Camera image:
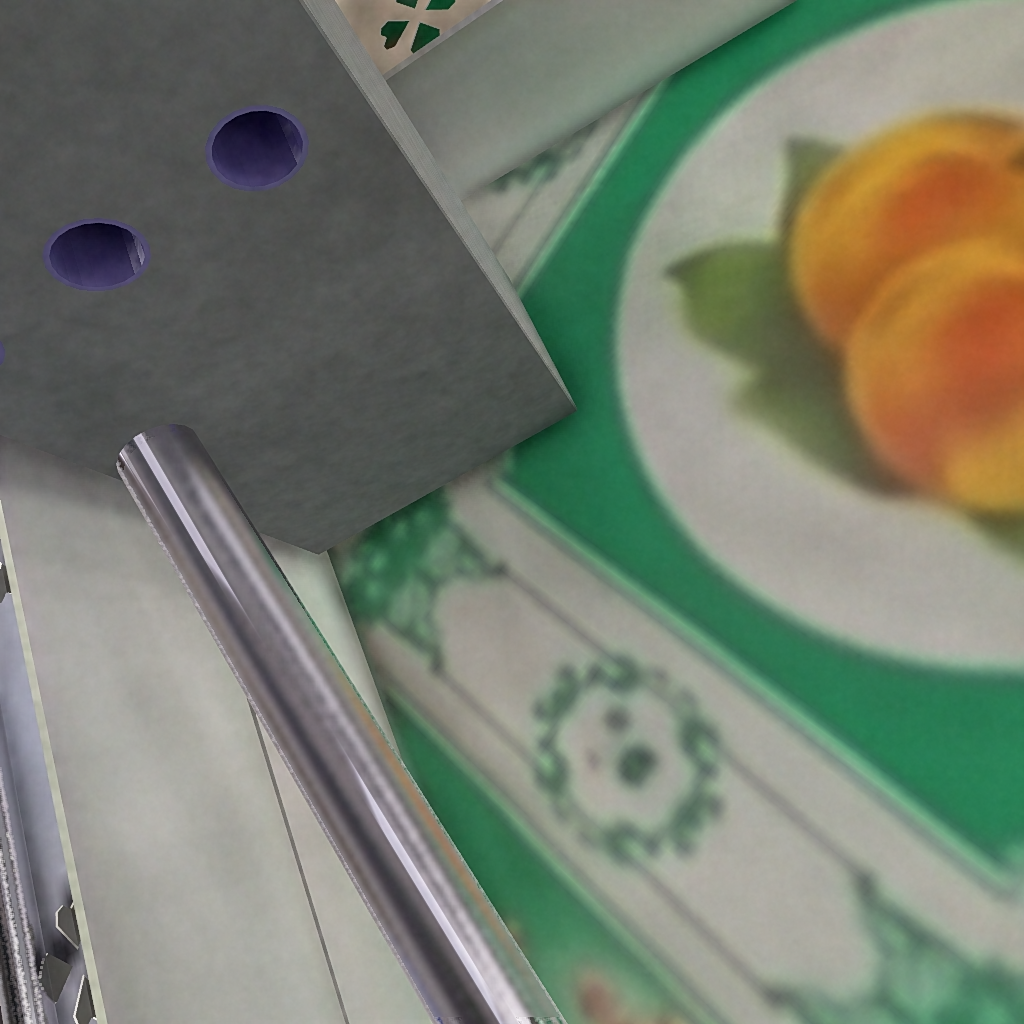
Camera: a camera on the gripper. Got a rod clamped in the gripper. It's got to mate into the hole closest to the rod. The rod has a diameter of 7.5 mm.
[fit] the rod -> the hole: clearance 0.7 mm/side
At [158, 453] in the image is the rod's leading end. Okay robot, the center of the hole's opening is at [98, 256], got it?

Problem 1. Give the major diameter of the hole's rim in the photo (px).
95 px
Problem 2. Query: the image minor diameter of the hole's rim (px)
64 px
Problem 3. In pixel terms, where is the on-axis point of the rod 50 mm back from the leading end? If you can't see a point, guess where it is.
[460, 957]
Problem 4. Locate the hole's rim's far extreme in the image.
[107, 286]
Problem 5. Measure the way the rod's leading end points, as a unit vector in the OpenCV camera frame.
[-0.58, -0.74, 0.35]
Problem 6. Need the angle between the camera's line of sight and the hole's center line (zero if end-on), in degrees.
46°
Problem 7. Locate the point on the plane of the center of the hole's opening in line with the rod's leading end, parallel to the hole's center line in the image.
[99, 254]
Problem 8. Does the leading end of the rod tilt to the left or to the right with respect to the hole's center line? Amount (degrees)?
left, 11°
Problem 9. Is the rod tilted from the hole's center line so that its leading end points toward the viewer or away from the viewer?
away
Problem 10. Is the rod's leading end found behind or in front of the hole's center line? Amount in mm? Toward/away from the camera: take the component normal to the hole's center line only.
0 mm
